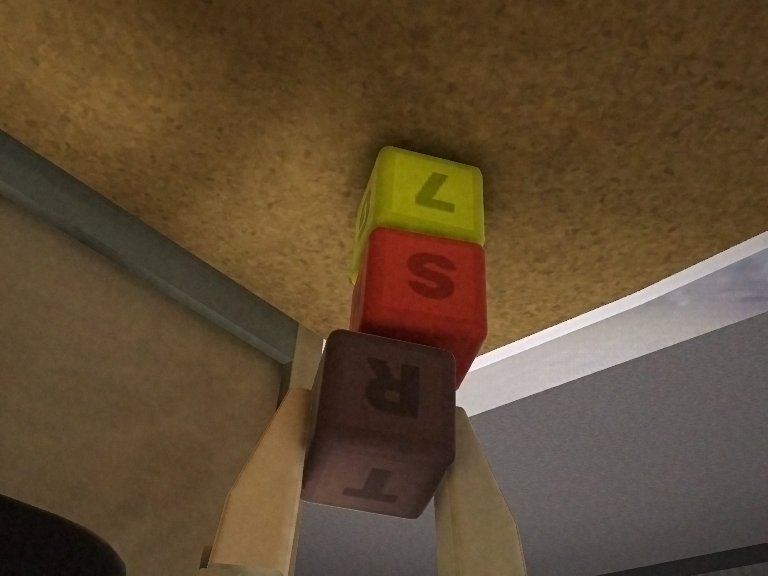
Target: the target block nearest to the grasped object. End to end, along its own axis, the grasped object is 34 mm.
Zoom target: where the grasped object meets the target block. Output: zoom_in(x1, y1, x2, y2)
zoom_in(200, 246, 530, 576)
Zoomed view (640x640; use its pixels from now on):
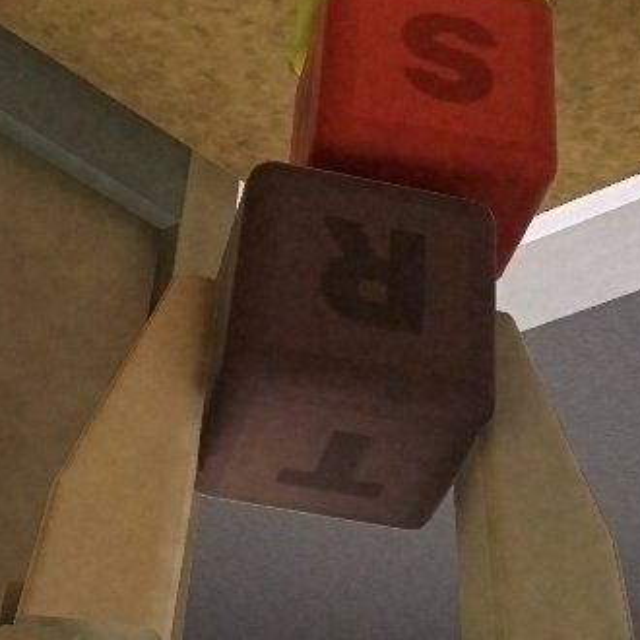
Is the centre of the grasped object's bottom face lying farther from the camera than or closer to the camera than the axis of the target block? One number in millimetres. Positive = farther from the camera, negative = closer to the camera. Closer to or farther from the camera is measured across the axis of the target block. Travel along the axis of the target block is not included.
-0.4
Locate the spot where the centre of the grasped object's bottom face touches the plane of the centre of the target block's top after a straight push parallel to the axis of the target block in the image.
(351,219)
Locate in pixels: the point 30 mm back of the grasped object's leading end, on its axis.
(335,432)
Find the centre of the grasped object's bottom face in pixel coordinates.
(349,244)
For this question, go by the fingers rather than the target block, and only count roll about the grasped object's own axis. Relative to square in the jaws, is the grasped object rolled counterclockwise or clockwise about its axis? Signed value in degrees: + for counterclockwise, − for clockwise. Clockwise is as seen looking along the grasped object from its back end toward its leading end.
-7.1
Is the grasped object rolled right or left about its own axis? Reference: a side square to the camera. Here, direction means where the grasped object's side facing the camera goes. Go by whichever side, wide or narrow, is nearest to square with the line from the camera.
Right
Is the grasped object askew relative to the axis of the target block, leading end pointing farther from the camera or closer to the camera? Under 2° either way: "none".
Farther
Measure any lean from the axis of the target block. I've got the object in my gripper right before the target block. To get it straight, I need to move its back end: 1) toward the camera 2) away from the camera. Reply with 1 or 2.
2
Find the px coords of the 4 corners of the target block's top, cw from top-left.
(323,143), (555,180), (492,294), (285,264)
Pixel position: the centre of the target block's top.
(413,224)
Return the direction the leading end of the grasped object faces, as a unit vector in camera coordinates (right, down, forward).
[0.06, -0.73, 0.68]
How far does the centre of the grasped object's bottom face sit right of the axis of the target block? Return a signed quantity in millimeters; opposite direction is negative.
-9.0
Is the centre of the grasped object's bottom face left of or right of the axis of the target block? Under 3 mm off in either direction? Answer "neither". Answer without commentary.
Left
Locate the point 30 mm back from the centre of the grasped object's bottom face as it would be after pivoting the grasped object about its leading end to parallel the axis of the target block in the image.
(336,441)
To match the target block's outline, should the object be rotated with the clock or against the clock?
against
